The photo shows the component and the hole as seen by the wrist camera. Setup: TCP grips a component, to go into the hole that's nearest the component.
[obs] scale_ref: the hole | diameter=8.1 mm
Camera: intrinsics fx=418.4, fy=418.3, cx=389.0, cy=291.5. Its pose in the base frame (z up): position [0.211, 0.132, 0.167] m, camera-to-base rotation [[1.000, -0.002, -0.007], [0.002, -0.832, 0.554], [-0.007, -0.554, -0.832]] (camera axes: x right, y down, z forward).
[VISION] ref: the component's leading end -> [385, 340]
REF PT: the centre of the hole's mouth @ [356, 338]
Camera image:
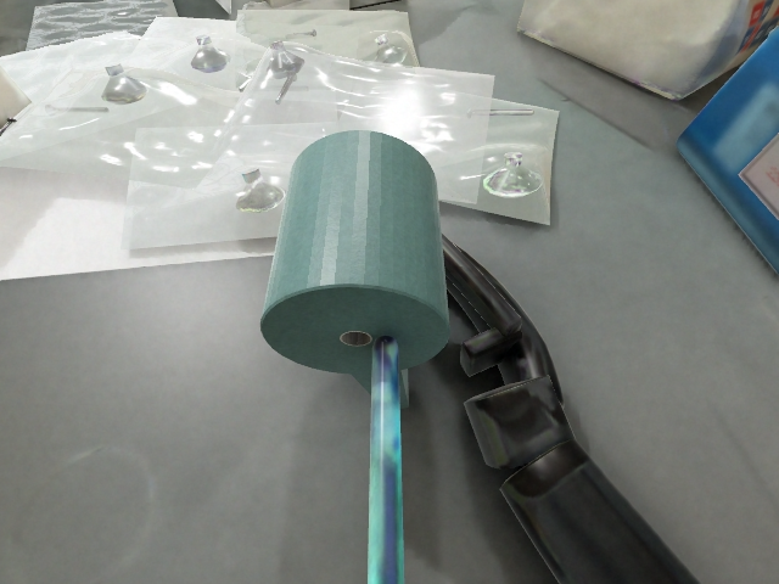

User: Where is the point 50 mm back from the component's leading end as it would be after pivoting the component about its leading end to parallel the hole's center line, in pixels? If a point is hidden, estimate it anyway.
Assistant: [383, 551]
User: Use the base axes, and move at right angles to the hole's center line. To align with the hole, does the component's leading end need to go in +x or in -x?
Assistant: -x
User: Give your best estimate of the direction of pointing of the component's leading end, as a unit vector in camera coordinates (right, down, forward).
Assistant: [-0.01, -0.78, 0.63]
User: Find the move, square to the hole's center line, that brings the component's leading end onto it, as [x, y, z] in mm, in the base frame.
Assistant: [-8.2, 0.0, 0.1]
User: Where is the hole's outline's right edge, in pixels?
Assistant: [370, 339]
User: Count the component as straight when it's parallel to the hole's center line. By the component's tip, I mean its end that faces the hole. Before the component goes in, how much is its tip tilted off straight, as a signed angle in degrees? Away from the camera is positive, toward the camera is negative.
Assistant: +5°
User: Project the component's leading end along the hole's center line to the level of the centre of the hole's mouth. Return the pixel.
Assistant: [385, 338]
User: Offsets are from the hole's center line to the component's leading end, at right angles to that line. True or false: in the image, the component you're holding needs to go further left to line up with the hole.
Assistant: True
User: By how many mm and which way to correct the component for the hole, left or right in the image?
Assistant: 8.2 mm left
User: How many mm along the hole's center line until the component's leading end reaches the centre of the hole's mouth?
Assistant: 0.6 mm
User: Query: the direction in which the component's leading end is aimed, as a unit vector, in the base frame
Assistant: [-0.01, 1.00, -0.09]
